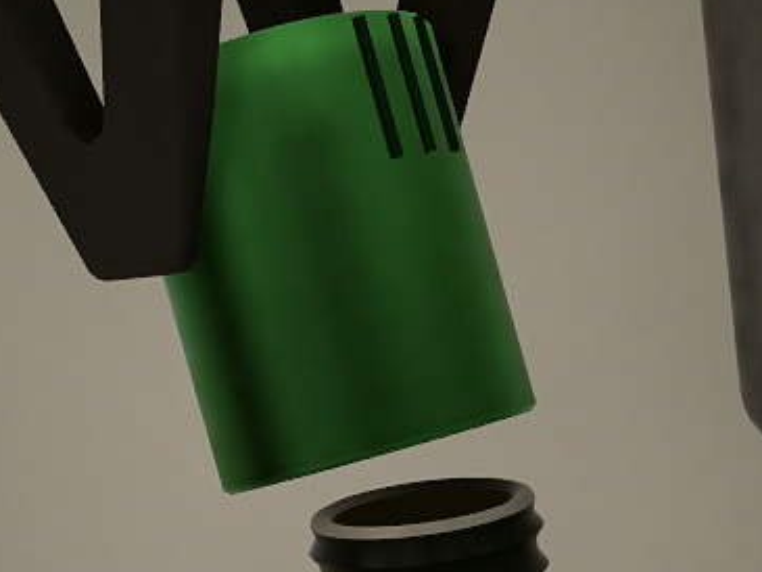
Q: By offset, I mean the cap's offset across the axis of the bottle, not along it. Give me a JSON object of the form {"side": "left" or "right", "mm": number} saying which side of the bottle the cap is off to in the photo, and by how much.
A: {"side": "left", "mm": 4}

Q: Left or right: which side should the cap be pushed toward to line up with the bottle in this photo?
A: right

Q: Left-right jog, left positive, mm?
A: -4 mm

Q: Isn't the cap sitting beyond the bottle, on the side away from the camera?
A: Yes

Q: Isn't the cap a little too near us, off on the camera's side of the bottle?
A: No

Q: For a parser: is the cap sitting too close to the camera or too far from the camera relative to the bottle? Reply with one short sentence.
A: It is too far from the camera.

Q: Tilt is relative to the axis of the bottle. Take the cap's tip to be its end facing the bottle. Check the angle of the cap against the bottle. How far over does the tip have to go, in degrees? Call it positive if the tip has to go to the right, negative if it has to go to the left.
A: -8°

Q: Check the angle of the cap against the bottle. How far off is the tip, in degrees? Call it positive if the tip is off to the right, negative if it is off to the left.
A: +8°

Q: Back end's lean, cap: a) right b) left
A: b

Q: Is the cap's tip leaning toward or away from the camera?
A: It's leaning toward the camera.

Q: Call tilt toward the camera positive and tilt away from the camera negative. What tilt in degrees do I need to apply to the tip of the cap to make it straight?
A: -8°
